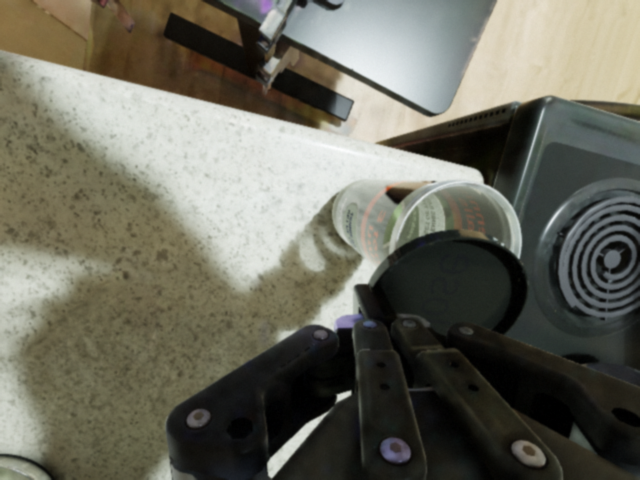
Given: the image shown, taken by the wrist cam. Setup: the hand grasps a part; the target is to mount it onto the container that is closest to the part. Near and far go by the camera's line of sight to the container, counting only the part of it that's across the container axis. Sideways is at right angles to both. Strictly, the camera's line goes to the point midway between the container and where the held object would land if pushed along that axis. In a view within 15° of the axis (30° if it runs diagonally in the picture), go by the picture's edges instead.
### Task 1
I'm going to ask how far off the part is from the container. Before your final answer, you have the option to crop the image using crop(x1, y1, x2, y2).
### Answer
crop(280, 160, 600, 480)
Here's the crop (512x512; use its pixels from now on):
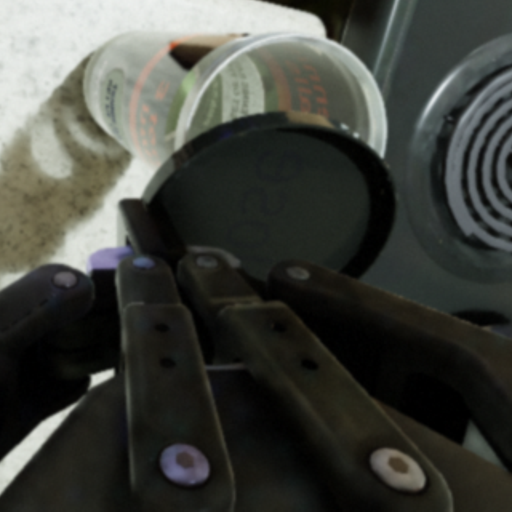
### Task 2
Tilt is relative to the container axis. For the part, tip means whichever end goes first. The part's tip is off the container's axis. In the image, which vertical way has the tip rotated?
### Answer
Up
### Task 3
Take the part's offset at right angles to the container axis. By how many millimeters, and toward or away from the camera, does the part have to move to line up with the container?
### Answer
9.2 mm away from the camera.
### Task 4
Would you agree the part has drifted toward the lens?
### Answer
Yes
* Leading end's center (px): [257, 219]
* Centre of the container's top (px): [287, 144]
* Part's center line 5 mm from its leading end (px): [262, 230]
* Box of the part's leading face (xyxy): [133, 109, 383, 307]
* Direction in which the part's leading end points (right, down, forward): [-0.04, -0.50, 0.87]
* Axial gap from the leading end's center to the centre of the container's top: 20.9 mm
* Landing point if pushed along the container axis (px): [228, 199]
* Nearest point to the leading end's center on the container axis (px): [323, 159]
